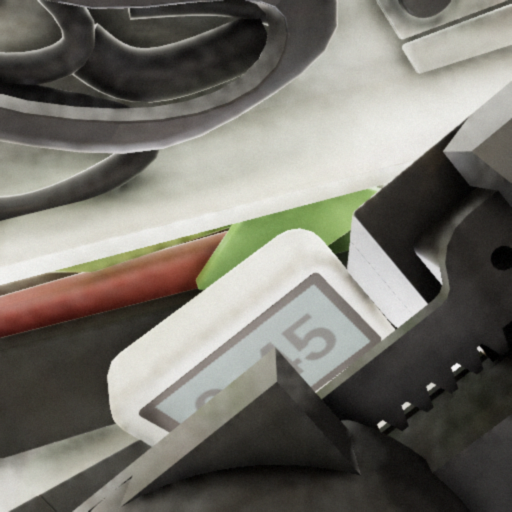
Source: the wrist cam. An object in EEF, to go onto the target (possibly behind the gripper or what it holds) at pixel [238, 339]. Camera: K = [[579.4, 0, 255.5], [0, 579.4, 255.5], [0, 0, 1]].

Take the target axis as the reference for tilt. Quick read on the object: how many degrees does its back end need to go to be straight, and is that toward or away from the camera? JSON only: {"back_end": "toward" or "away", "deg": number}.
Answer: {"back_end": "away", "deg": 2}
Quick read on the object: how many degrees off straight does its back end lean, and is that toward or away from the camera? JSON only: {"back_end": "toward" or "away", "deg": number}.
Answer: {"back_end": "toward", "deg": 2}
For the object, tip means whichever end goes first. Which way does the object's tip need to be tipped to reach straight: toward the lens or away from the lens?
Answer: Toward the lens, by 2°.
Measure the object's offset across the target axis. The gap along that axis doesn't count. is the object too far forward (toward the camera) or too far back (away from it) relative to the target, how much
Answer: too far forward, 14.1 mm
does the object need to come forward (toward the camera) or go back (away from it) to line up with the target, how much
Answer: back, 14.1 mm
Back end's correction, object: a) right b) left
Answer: b
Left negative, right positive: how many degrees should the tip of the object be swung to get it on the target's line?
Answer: 2°
